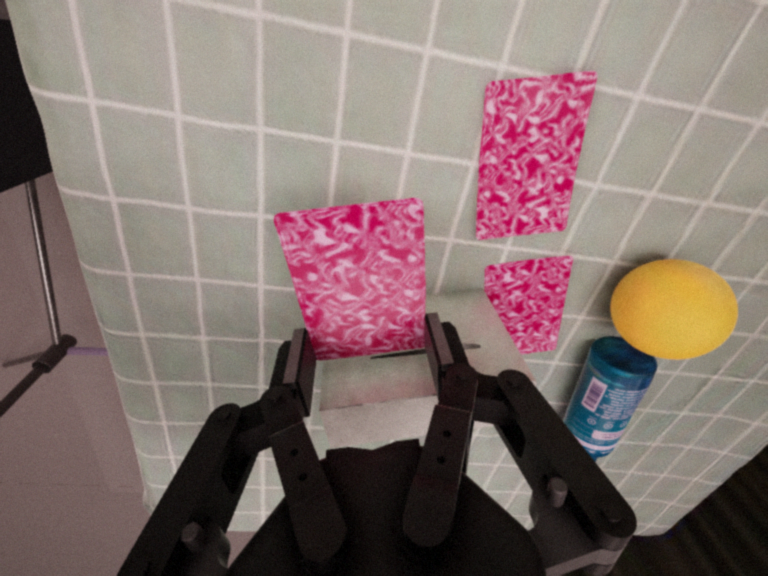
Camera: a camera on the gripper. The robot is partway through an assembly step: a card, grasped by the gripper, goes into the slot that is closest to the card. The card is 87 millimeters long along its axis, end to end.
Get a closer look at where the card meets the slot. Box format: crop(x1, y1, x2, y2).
crop(100, 50, 530, 480)
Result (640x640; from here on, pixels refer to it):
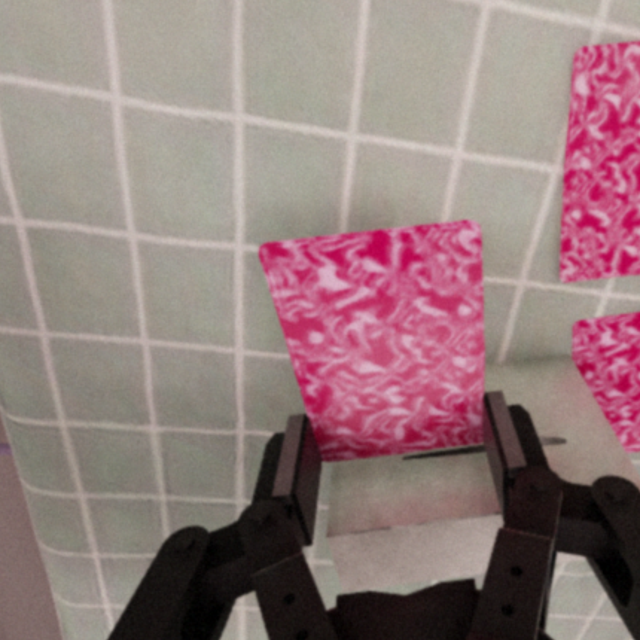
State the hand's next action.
Tilt the card's rear end 7 deg away from the camera, pivoting on its leading end. Shift the card 29 mm right and 12 mm away from the camera. Then guide it straight in.
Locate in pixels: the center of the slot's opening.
[483, 447]
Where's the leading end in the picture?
[403, 453]
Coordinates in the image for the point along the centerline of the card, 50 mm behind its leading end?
[387, 344]
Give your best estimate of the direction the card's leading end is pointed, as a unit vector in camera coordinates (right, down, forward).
[0.07, 0.75, 0.65]
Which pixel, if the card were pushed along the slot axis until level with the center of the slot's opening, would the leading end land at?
[407, 477]
